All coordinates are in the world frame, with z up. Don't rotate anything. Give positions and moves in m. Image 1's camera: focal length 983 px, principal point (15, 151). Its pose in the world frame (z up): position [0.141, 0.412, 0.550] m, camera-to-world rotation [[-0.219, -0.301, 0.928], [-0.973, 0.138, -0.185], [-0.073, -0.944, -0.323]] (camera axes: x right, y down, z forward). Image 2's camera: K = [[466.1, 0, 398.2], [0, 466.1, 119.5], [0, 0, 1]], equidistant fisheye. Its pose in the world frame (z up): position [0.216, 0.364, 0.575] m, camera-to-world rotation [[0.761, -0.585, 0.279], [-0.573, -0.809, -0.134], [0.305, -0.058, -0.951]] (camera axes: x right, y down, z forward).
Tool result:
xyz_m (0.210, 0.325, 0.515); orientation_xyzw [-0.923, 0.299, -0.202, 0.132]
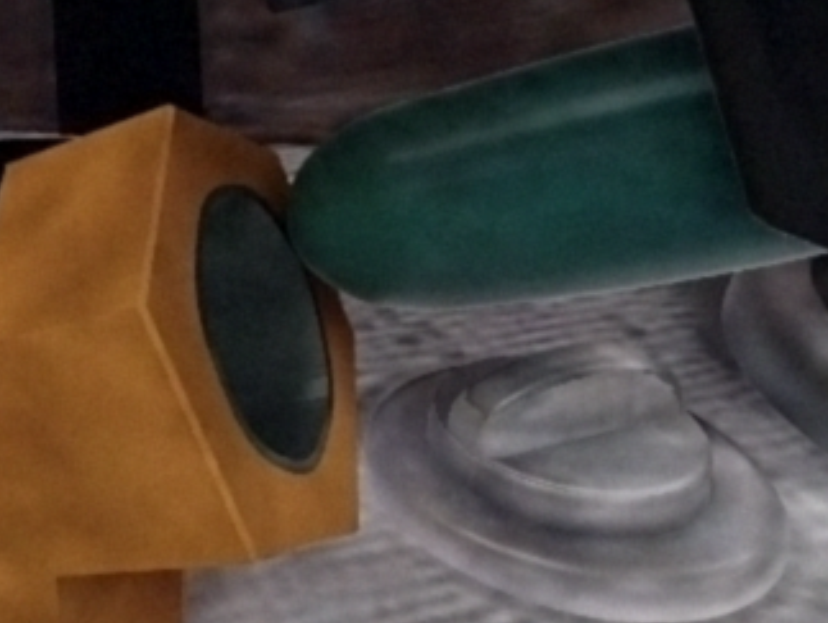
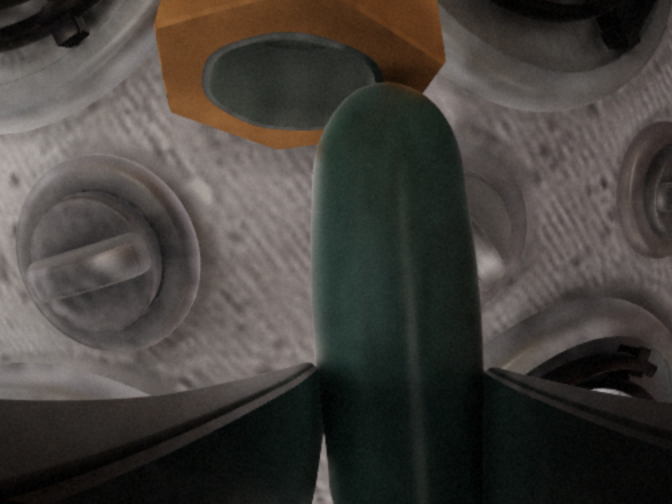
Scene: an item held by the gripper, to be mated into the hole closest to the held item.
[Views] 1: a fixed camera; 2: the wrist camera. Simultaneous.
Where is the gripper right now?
(0.210, 0.325, 0.515)

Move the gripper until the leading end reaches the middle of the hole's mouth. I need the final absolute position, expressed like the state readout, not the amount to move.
(0.198, 0.334, 0.511)
